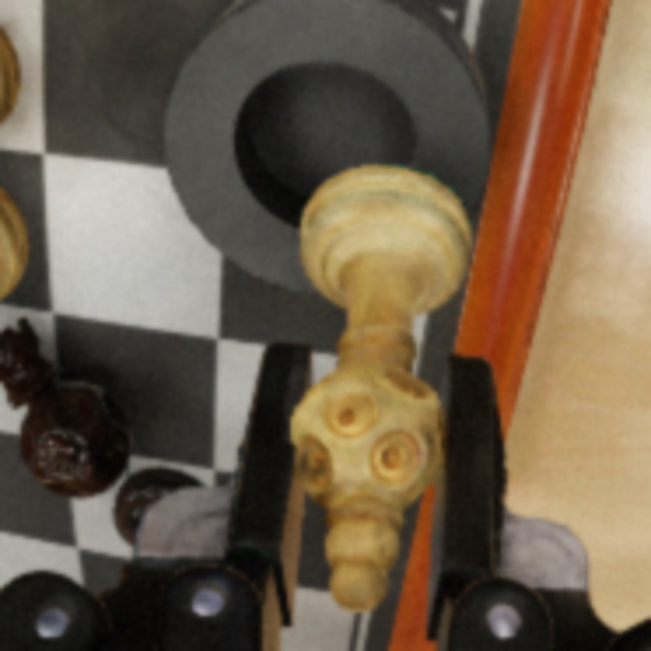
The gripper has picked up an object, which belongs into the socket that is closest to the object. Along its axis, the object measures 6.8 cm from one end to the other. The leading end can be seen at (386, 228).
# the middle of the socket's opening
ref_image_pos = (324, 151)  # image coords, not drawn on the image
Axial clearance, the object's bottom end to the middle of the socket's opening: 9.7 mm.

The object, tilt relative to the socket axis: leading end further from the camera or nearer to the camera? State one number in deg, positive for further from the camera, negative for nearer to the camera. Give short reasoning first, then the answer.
Leading end at (386, 228)
50 mm back along its center line: (365, 483)
If it were straight, that would be at (365, 412)
The difference has a component of 78.6 px further from the camera
At about 5.96 px/mm, that's 78.6 / 5.96 = 13.2 mm
Its rear end leans asin(13.2 / 50) = 15° that way, so its leading end points nearer to the camera
So: -15

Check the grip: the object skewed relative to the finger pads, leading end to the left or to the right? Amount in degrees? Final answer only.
0°

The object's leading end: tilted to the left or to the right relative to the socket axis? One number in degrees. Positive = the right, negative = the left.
-3

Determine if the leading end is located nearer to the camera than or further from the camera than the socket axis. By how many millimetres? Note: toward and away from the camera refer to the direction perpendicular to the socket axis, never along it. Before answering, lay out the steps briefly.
Leading end at (386, 228), socket at (324, 151)
Gap along the axis ≈ 9.7 mm
Pushed straight in, it lands at (388, 204)
Its miss has a component of 39.5 px further from the camera
Scale that way ≈ 5.19 px/mm
Offset = 39.5 / 5.19 = 7.6 mm
So: 7.6 mm further
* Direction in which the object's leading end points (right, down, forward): [0.05, -0.72, 0.70]
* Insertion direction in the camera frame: [0.05, -0.50, 0.86]
